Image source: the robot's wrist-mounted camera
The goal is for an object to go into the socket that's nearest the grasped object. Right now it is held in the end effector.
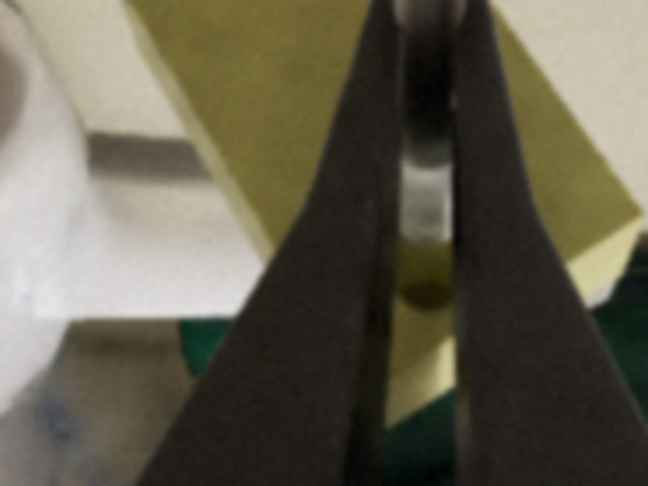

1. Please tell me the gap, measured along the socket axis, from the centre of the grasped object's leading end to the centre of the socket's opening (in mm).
22 mm

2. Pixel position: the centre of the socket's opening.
(429, 271)

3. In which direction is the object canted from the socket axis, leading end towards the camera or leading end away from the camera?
Towards

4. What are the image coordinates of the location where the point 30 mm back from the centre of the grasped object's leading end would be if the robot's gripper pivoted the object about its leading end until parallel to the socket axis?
(431, 123)

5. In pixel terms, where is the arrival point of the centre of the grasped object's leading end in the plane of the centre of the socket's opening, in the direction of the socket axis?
(426, 276)

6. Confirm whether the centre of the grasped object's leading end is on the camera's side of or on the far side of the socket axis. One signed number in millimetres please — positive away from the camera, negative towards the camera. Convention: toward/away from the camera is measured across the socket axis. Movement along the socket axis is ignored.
-1

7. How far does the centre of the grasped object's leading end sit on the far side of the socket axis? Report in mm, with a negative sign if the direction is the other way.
-1

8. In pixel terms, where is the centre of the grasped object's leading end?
(428, 221)

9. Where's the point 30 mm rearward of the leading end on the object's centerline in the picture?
(428, 52)

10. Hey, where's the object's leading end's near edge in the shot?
(427, 246)

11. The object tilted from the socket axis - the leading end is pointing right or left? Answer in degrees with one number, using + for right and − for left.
1

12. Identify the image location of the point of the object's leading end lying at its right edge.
(458, 221)
